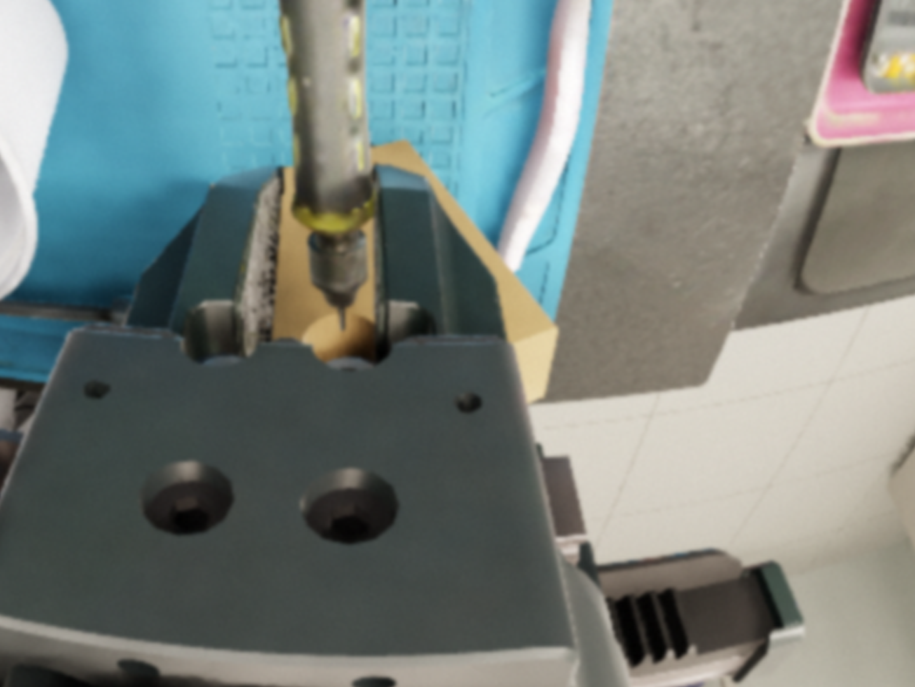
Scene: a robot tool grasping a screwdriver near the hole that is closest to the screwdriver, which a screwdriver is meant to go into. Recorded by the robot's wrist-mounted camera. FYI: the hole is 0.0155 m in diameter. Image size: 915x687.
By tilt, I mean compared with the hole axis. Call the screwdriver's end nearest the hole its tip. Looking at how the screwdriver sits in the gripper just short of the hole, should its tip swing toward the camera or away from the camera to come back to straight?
Its tip should swing 8° away from the camera.
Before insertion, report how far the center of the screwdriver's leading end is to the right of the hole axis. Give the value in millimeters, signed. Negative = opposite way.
0
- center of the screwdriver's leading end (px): (342, 330)
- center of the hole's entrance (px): (342, 341)
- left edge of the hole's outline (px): (302, 343)
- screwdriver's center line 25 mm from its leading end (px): (335, 220)
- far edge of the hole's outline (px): (340, 313)
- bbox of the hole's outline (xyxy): [302, 313, 383, 372]
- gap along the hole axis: 4 mm
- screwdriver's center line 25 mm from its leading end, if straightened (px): (336, 232)
